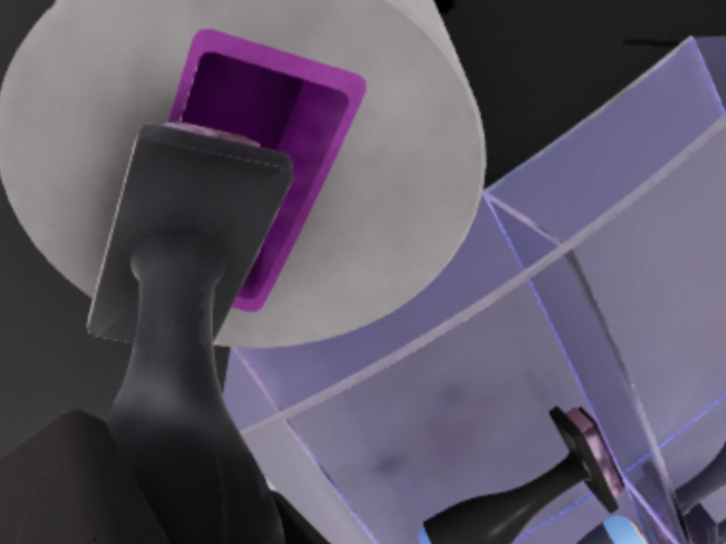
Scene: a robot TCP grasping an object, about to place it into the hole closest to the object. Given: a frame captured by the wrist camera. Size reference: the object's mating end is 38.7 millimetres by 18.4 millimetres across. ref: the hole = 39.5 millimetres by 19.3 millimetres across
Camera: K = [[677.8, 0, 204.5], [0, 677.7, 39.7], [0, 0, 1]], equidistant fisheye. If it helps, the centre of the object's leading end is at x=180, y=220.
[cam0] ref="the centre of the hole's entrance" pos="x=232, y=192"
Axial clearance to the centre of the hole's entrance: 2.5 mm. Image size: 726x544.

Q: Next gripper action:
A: Swing the object's rear end 7.7° to the left and 2.1° toward the viewer, pivoting on its leading end. Shift the object 0.0061 m to the right and 0.0047 m toward the viewer. Then slide it straight in.
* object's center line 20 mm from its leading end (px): x=174, y=338
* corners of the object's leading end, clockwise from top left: x=164, y=114, x=262, y=136, x=193, y=301, x=114, y=286
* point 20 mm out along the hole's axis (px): x=213, y=300
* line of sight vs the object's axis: 44.5°
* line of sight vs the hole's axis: 39.0°
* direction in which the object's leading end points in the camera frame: [0.01, -0.49, 0.87]
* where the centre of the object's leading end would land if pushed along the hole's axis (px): x=183, y=208
